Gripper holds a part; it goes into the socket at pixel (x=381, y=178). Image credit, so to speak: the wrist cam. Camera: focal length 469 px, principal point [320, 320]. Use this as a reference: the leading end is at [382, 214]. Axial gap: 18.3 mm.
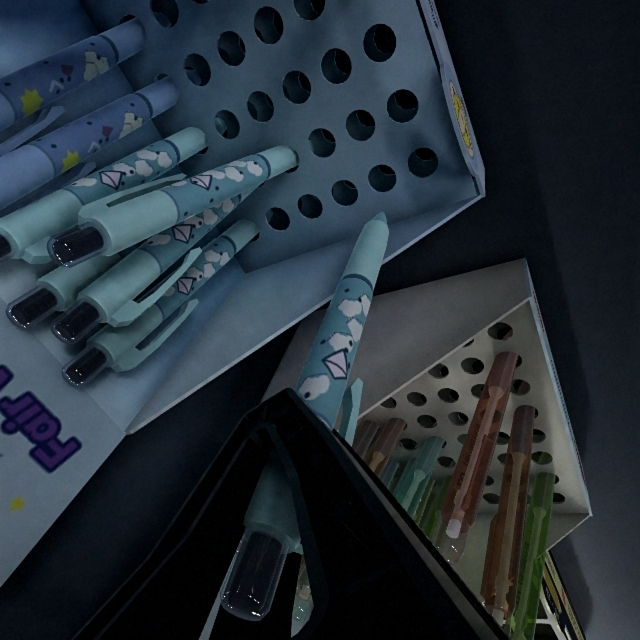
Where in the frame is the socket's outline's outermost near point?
[387, 165]
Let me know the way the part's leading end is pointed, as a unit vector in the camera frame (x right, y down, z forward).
[0.26, -0.61, 0.75]
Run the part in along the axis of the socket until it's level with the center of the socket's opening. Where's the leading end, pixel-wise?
[388, 195]
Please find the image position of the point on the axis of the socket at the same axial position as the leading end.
[374, 196]
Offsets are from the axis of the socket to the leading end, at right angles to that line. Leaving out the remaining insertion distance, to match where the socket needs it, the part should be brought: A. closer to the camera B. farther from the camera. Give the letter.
A
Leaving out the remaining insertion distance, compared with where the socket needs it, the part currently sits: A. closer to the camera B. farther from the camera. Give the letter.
B
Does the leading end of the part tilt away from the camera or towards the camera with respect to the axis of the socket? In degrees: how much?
Towards, 1 degree
